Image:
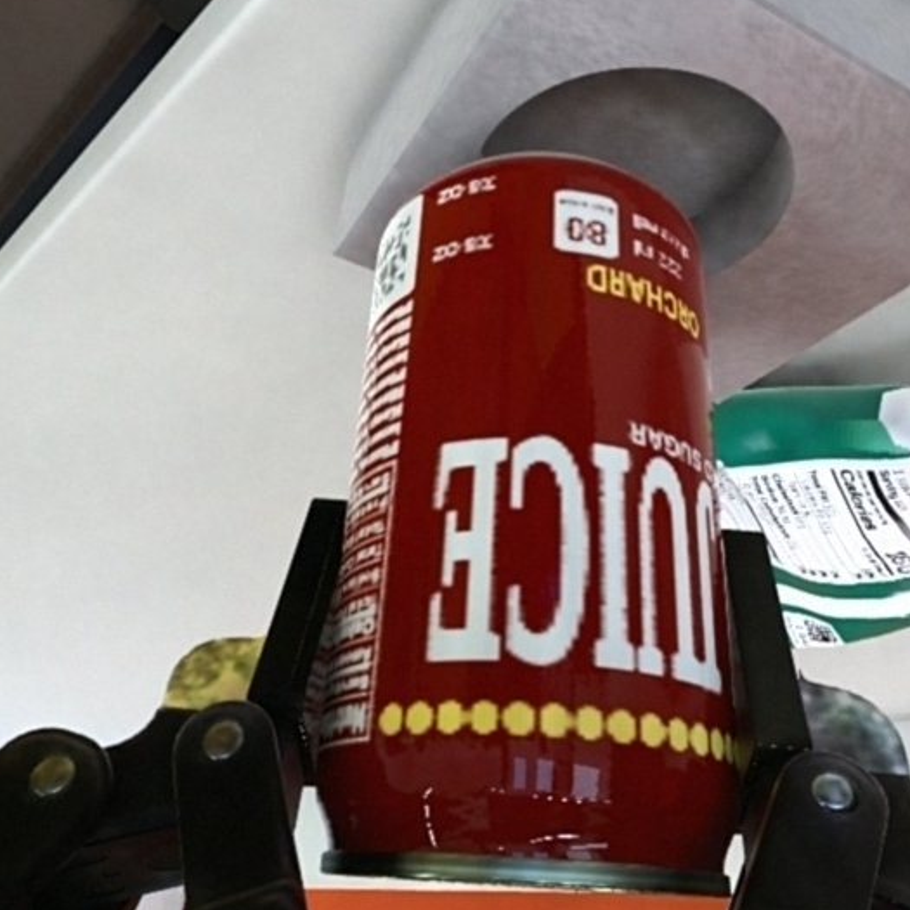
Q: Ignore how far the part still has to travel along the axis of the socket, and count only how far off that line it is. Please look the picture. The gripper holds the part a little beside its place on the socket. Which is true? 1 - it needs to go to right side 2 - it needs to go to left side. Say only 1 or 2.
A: 1
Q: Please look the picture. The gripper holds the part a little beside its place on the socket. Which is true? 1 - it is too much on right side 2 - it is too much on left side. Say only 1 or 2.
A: 2
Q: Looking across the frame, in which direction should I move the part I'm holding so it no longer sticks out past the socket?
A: To the right.
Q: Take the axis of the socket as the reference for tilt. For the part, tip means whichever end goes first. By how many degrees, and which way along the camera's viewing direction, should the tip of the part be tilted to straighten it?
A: 3° away from the camera
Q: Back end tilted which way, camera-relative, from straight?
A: Away from the camera.
